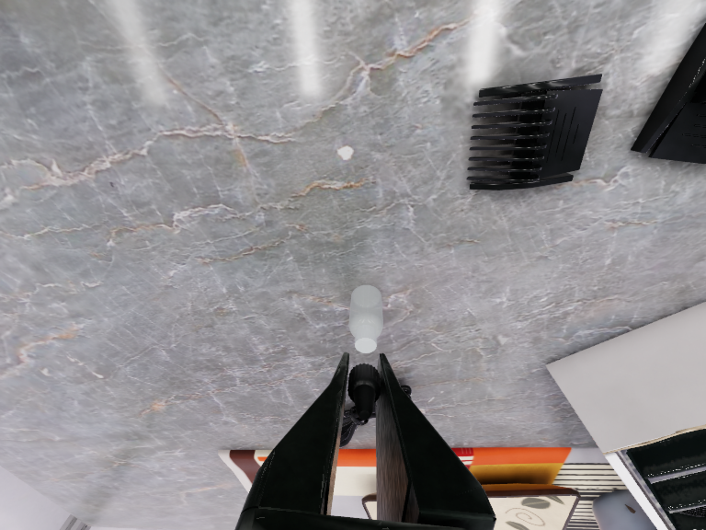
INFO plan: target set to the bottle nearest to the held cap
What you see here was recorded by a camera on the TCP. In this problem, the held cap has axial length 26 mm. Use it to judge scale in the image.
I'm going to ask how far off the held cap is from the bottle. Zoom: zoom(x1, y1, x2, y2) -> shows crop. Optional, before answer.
zoom(250, 300, 410, 460)
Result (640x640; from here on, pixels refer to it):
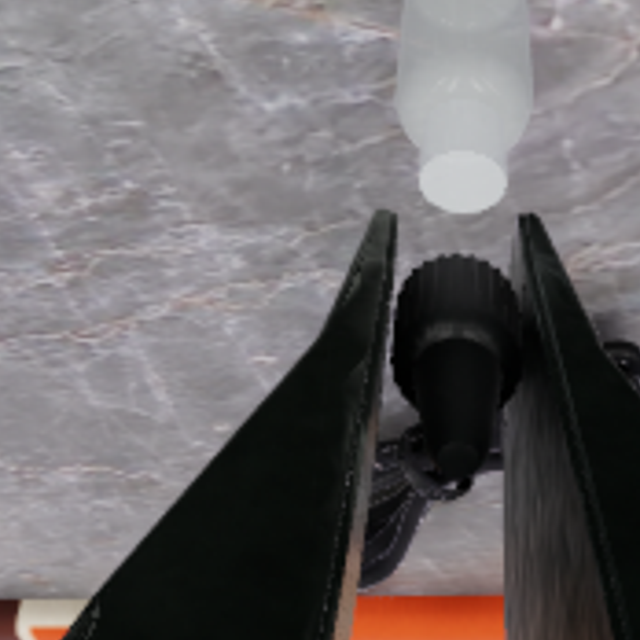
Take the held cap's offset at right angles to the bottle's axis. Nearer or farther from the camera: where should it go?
nearer
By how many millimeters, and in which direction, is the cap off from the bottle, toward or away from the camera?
4.1 mm away from the camera
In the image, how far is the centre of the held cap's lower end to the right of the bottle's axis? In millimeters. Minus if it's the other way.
-0.5
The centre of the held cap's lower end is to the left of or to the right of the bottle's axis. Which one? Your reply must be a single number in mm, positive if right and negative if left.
-0.5
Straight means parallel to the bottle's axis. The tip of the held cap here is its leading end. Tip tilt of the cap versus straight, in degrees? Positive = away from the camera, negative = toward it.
+19°
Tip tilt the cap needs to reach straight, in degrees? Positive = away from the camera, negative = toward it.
-19°
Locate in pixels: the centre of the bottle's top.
(462, 182)
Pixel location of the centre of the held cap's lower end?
(456, 308)
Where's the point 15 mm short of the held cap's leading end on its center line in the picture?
(457, 390)
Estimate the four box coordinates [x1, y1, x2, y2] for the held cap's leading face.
[395, 252, 519, 362]
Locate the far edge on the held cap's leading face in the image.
(456, 362)
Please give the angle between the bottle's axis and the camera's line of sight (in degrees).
47°
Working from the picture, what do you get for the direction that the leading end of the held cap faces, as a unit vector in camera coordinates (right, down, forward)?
[0.03, -0.22, 0.98]
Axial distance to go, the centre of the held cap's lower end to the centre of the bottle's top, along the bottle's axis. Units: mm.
16.4 mm
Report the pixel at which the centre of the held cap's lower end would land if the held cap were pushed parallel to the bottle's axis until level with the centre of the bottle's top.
(458, 204)
